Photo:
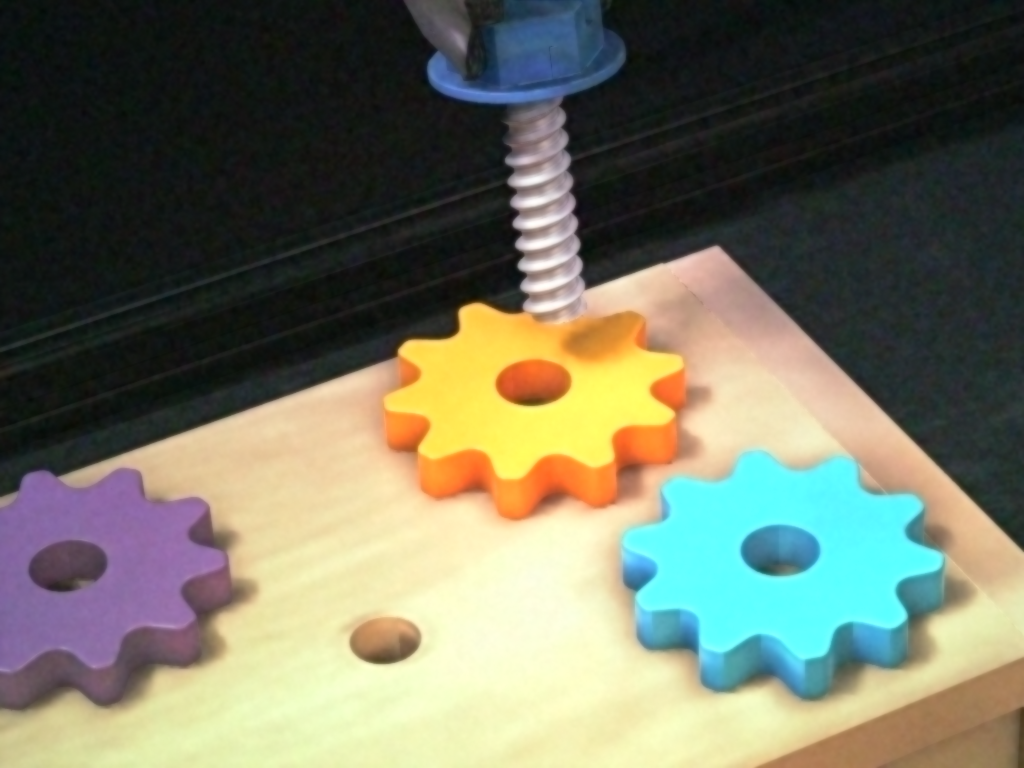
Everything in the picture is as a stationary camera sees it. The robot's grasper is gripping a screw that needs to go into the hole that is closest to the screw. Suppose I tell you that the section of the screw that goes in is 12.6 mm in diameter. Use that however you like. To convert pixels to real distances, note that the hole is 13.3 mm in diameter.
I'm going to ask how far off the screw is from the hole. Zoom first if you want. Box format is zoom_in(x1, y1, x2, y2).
zoom_in(360, 30, 770, 440)
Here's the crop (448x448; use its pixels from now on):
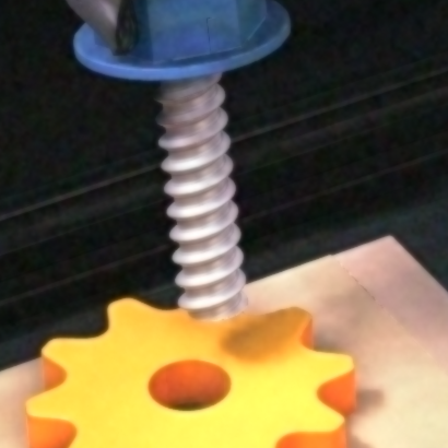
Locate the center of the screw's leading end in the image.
(216, 307)
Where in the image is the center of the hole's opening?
(189, 384)
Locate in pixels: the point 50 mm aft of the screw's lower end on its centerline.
(182, 18)
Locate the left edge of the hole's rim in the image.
(148, 386)
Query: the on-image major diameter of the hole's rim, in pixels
83 px
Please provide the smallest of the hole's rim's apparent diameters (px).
51 px
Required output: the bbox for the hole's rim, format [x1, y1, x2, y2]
[148, 359, 231, 410]
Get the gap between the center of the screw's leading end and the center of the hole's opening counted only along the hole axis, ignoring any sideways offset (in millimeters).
10 mm
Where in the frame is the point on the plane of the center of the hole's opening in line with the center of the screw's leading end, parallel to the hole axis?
(218, 354)
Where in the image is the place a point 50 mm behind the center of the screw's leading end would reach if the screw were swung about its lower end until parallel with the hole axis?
(201, 48)
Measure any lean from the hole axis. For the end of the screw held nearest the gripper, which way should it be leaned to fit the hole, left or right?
right
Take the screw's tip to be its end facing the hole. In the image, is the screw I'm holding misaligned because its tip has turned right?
Yes
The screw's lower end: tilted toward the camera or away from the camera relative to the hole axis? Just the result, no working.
Toward
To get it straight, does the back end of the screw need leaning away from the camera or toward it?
Toward the camera
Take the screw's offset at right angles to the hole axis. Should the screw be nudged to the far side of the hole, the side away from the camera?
No
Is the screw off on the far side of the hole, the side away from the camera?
Yes
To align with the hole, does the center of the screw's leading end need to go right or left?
Left
